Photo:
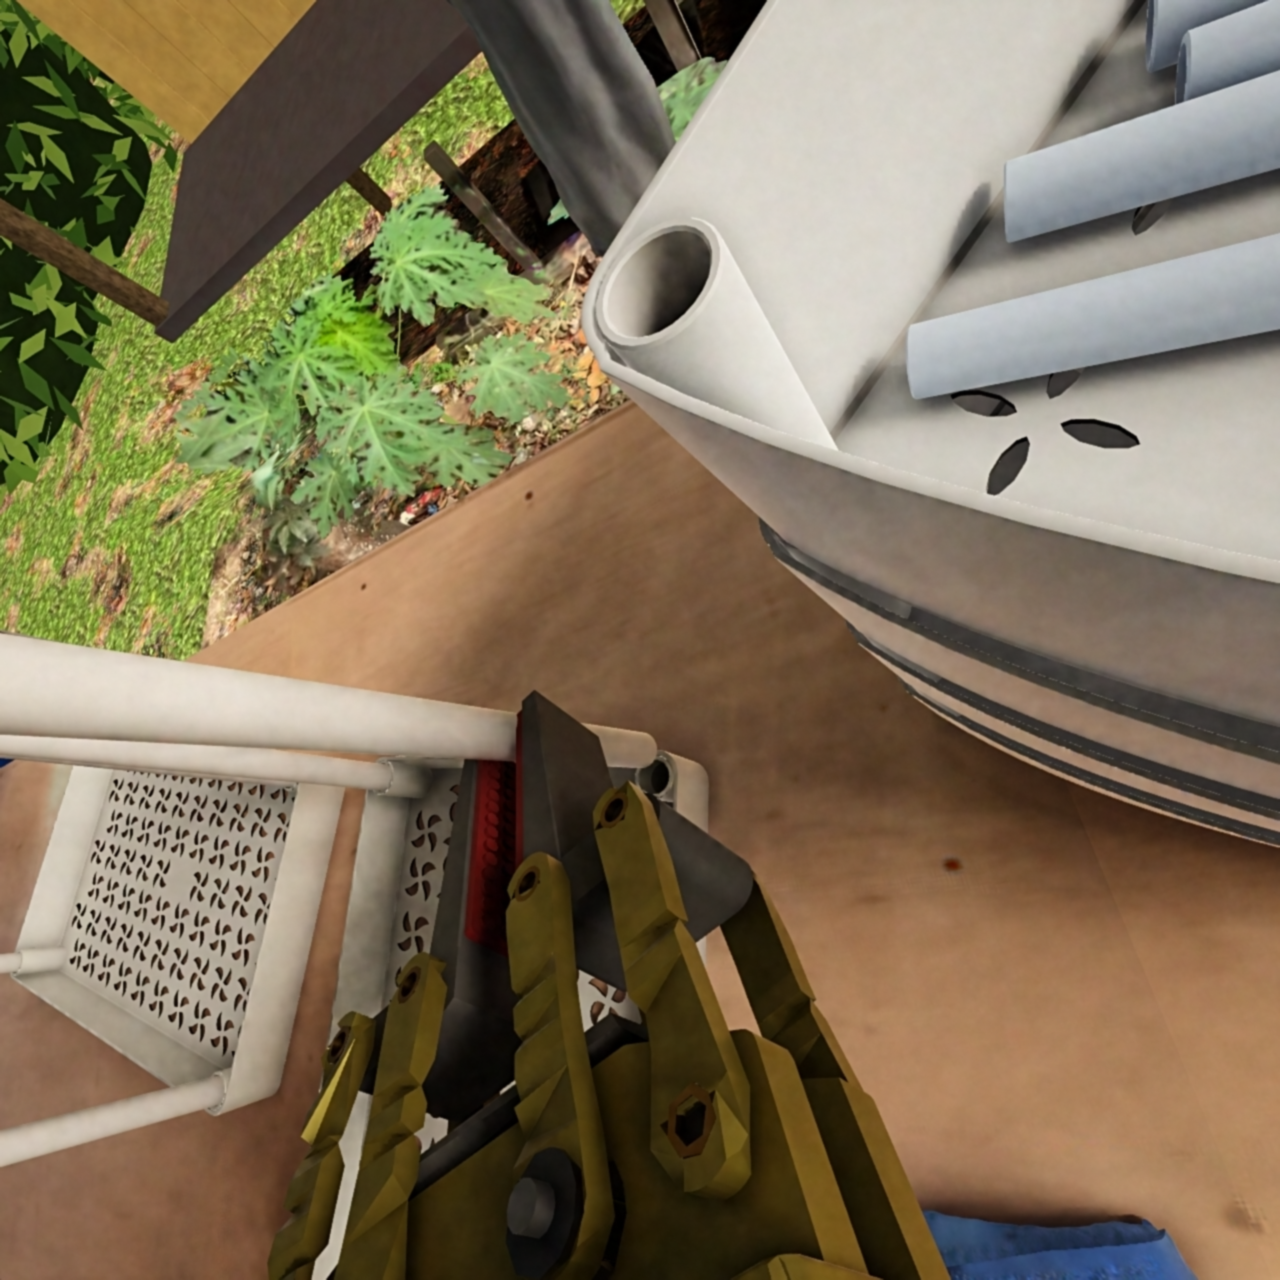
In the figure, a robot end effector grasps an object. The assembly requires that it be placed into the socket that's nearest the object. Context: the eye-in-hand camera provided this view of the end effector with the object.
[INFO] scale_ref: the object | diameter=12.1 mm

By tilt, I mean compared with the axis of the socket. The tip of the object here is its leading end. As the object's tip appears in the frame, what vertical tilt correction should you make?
Tip tilted down

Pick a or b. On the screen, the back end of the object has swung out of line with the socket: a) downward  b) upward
a

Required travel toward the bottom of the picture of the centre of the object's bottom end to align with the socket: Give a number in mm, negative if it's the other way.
8

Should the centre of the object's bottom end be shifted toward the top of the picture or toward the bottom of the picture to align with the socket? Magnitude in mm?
Down, 8 mm

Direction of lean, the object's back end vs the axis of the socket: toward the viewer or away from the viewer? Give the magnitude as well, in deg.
Toward, 5°

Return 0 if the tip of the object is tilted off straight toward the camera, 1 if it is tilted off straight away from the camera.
1

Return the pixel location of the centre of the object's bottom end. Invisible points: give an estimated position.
(641, 750)

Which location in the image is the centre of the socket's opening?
(653, 776)

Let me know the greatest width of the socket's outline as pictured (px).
35 px

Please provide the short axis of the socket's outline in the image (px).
29 px

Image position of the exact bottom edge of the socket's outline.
(650, 793)

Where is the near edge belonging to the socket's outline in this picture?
(668, 780)

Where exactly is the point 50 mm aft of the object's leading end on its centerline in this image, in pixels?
(561, 741)

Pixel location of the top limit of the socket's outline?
(657, 759)

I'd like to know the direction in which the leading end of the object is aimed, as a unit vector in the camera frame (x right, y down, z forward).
[0.46, 0.19, 0.87]

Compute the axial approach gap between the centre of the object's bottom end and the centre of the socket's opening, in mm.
14 mm

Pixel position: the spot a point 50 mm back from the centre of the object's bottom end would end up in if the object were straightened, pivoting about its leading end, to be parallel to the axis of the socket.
(552, 728)

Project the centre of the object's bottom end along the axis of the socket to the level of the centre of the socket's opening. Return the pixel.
(661, 754)

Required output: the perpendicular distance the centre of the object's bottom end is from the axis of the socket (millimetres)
8 mm
